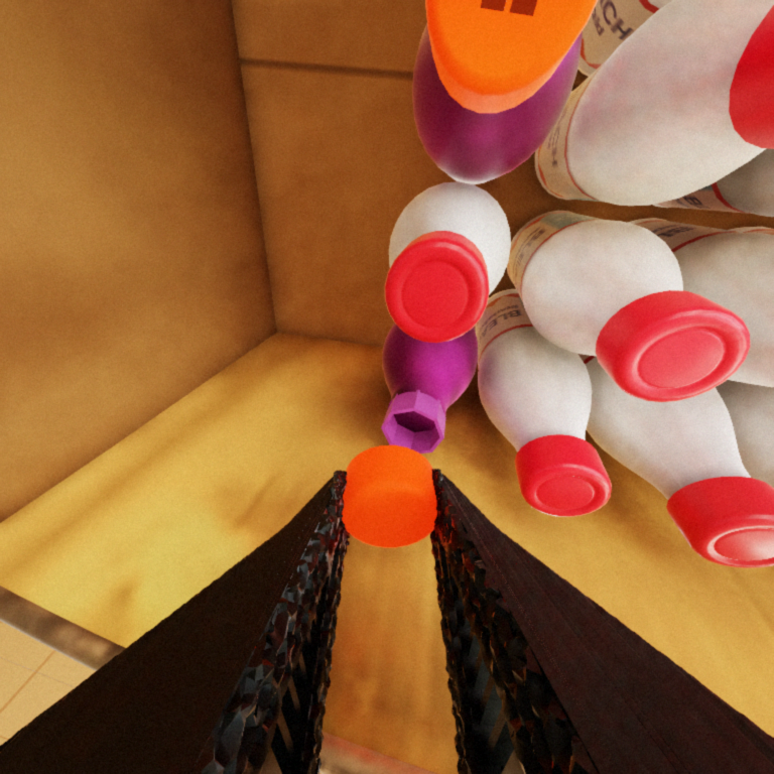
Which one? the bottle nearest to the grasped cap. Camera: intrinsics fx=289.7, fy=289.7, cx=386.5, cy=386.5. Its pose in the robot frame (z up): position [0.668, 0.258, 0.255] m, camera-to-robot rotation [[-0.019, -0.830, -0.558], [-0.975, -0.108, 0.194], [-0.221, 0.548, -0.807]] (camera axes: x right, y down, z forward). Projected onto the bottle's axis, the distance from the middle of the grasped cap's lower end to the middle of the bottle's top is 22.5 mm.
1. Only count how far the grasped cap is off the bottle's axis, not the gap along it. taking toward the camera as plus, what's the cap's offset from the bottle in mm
-2.2 mm
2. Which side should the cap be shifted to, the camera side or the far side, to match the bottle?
The camera side, 2.2 mm.
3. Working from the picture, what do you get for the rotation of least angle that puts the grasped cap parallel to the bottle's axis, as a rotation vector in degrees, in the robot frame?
[-13, -5, 0]
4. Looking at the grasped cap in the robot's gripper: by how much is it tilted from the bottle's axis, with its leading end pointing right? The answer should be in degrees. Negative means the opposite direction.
-12
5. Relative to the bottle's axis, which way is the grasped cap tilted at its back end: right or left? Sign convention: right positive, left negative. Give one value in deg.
12
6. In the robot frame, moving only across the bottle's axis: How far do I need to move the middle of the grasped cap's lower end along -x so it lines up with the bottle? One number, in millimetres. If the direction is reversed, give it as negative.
-1.6
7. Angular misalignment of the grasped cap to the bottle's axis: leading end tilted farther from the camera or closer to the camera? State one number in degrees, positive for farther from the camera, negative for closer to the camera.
7
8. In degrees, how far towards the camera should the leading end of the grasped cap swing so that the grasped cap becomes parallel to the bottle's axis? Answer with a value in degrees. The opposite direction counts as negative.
7
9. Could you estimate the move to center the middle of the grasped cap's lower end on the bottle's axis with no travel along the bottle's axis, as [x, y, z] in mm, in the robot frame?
[1.6, -4.1, 0.0]
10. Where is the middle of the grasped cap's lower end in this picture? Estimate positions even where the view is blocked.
(389, 479)
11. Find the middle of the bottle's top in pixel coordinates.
(411, 432)
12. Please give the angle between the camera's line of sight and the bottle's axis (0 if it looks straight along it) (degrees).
43
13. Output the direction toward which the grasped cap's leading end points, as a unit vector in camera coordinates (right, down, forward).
[0.00, -0.49, 0.87]
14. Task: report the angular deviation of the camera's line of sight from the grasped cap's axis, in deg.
47
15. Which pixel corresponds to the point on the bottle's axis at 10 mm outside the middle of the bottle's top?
(407, 451)
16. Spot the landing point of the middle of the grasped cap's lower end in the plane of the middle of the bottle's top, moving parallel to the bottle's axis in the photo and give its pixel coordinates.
(401, 434)
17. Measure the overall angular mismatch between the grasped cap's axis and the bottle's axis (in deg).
13
